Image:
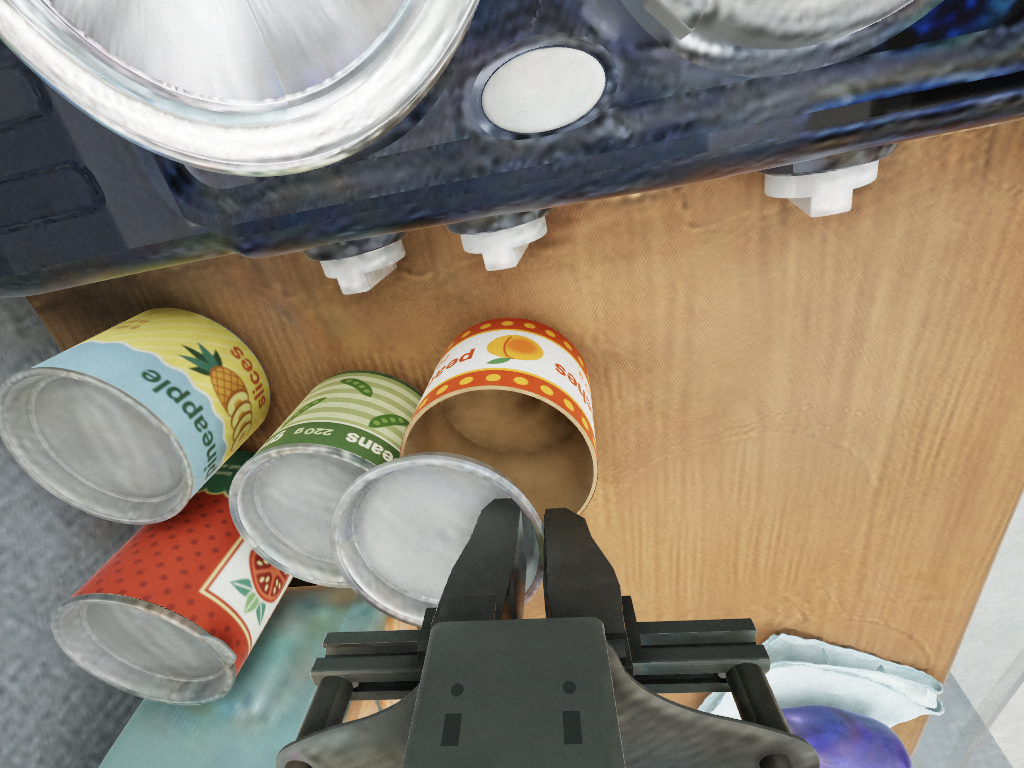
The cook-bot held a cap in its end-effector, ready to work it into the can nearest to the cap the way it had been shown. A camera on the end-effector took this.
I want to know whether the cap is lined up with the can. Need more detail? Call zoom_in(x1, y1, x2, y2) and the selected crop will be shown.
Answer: zoom_in(260, 220, 770, 730)
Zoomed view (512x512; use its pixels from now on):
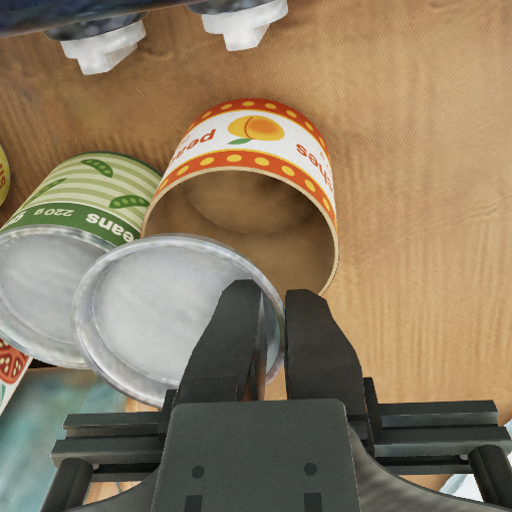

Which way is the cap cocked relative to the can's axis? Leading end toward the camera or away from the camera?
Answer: away

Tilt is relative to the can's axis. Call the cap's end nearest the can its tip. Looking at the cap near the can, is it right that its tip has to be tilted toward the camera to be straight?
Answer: Yes

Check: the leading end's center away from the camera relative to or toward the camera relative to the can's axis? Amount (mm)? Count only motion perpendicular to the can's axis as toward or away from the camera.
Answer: 16.9 mm away

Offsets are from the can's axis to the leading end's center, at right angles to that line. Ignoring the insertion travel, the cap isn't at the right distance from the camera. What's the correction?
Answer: Bring it closer to the camera.

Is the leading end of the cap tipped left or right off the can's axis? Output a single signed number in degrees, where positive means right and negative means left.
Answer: 0
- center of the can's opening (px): (238, 252)
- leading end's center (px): (184, 313)
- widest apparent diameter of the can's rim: 192 px
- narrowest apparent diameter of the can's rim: 148 px
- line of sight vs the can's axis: 40°
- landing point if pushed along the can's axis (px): (193, 280)
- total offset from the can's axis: 21.0 mm
